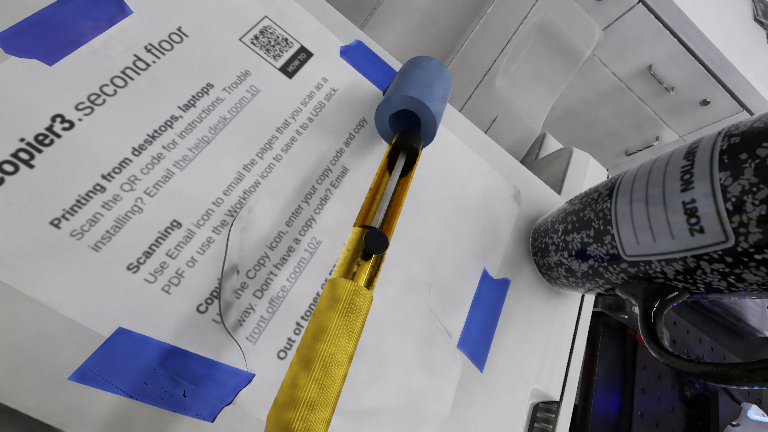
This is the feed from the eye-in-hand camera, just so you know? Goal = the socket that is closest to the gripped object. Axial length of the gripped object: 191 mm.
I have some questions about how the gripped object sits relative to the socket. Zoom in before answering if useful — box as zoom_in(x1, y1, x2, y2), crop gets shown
zoom_in(330, 90, 470, 230)
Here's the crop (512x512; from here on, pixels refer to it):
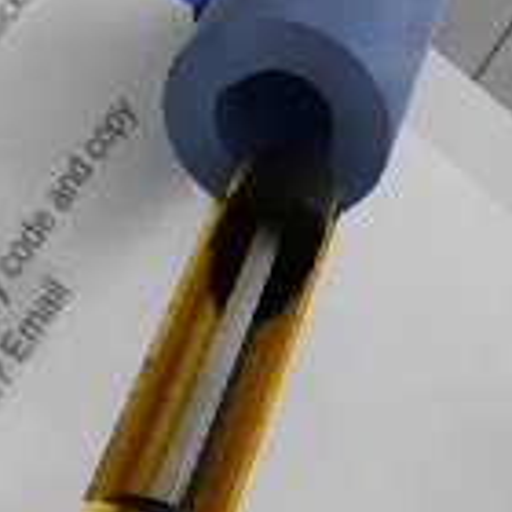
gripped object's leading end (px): (289, 181)
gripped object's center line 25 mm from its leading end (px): (244, 295)
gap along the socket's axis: 4.9 mm
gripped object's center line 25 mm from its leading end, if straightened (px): (245, 281)
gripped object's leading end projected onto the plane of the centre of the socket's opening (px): (297, 163)
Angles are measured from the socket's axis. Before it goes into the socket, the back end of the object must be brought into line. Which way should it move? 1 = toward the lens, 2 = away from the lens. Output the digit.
1
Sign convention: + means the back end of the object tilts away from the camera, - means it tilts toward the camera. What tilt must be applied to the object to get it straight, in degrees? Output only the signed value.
-6
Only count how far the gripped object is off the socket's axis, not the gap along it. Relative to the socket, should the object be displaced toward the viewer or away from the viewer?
Toward the viewer
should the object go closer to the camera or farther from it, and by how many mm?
closer to the camera, 4.3 mm
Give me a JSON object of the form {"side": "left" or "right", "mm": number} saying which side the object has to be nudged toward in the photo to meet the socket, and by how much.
{"side": "left", "mm": 5.4}
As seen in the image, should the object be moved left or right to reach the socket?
Left
